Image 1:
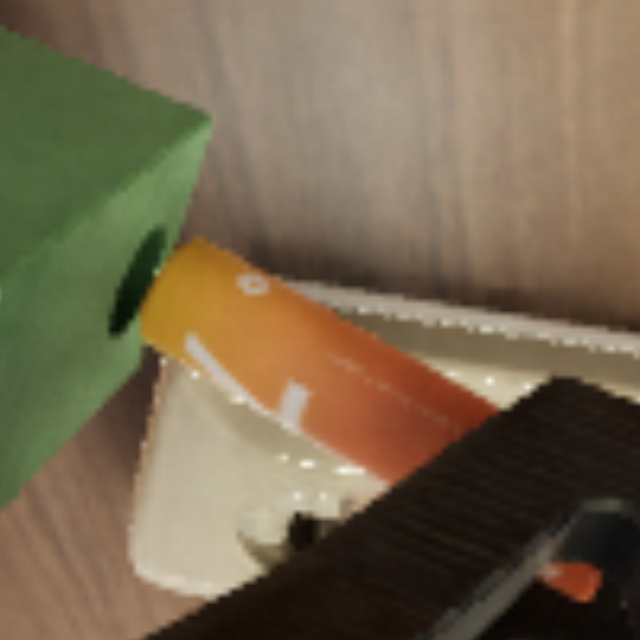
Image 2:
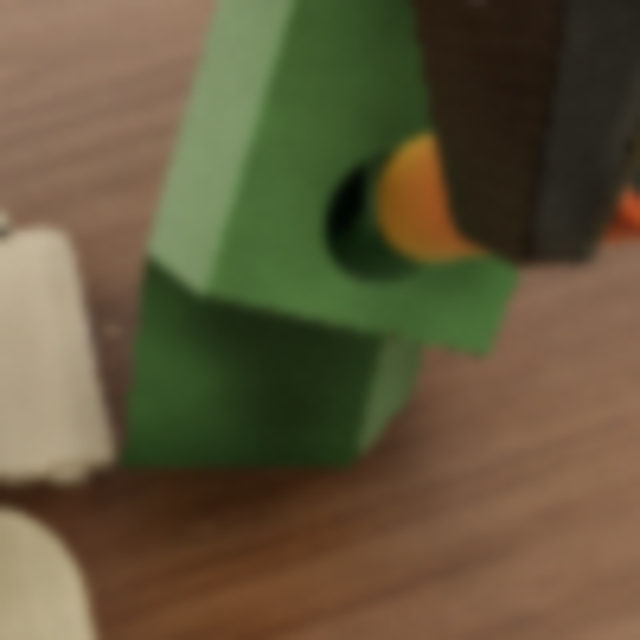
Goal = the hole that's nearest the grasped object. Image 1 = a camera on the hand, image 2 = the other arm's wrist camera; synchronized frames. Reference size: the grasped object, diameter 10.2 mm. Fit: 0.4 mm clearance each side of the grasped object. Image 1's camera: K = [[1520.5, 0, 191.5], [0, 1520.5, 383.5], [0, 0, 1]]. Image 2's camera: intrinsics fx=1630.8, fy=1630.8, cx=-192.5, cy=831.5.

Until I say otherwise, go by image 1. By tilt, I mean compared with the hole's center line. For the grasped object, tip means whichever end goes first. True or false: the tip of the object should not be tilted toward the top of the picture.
True
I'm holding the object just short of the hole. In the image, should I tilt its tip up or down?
Down
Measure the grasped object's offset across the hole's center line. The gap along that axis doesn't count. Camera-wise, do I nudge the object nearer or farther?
farther
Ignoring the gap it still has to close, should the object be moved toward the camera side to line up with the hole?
No
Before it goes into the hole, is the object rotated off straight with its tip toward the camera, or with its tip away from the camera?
It's rotated with its tip away from the camera.
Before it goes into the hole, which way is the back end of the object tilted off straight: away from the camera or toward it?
The back end is tilted 7° toward the camera.
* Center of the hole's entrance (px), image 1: (137, 282)
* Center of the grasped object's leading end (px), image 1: (169, 287)
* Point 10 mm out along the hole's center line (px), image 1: (240, 327)
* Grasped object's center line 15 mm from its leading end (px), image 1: (317, 373)
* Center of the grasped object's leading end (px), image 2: (434, 198)
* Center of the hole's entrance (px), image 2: (387, 219)
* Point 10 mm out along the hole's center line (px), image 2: (424, 233)
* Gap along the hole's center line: 4 mm
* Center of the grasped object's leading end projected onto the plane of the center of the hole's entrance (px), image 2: (420, 193)
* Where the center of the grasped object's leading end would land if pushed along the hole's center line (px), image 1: (132, 271)
